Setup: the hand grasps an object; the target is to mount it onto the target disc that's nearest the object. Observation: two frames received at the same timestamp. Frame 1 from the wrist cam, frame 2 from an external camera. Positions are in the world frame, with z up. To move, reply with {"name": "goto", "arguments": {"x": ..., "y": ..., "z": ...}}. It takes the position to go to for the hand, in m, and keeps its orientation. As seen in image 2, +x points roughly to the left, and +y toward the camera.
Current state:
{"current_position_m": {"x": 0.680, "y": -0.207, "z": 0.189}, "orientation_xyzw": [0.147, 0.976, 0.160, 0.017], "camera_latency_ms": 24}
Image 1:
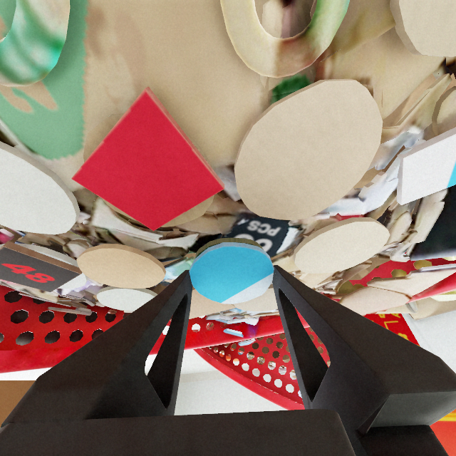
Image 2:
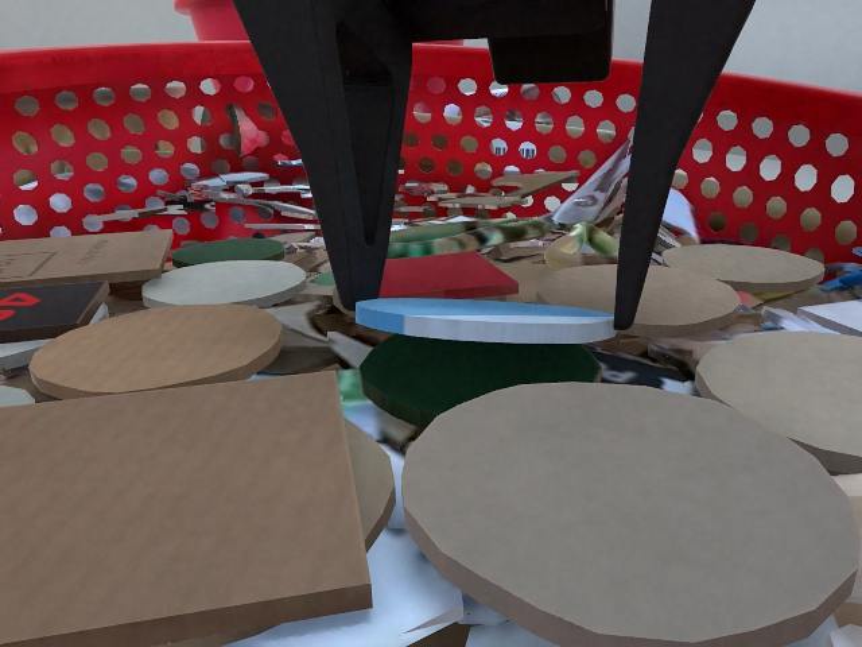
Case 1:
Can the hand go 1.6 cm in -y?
{"name": "goto", "arguments": {"x": 0.680, "y": -0.223, "z": 0.189}}
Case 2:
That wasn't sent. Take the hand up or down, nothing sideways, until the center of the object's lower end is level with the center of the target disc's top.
{"name": "goto", "arguments": {"x": 0.680, "y": -0.207, "z": 0.181}}
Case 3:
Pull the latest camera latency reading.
24 ms
